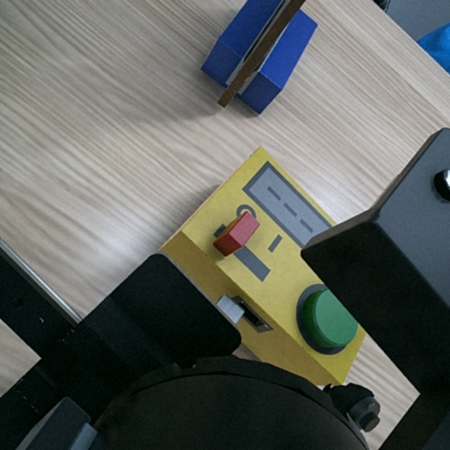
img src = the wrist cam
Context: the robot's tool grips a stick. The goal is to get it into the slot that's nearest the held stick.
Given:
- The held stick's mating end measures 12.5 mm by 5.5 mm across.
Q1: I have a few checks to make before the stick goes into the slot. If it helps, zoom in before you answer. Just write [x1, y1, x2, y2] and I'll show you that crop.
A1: [180, 250, 280, 350]
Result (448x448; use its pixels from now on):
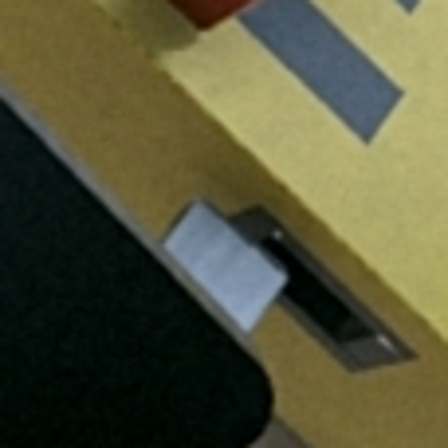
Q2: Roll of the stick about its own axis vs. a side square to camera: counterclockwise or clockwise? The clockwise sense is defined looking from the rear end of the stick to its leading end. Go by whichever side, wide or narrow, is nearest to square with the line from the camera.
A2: Clockwise
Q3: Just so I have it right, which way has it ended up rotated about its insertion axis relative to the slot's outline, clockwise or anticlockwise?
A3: Anticlockwise
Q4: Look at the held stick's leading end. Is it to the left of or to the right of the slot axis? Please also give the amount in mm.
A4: 9.1 mm left
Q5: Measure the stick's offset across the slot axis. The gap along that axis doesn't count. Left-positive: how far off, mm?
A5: 9.1 mm
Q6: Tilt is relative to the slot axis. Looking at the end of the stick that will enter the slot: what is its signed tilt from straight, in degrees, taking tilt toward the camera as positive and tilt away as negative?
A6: -7.9°
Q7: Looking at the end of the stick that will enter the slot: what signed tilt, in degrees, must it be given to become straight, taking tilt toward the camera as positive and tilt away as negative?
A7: 7.9°
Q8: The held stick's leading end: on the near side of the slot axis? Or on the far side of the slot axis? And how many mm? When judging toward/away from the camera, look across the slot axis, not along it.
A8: 7.5 mm to the near side
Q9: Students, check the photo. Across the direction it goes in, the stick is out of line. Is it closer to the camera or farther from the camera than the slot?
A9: Closer
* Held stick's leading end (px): (237, 238)
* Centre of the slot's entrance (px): (306, 291)
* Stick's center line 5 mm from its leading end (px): (213, 271)
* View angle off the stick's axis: 57.5 degrees
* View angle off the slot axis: 65.5 degrees
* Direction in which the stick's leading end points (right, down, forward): [0.52, -0.56, 0.65]
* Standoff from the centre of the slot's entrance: 3.2 mm
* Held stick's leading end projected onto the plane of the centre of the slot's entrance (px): (254, 215)
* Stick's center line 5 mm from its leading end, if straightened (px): (211, 274)
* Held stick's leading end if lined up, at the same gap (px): (290, 314)
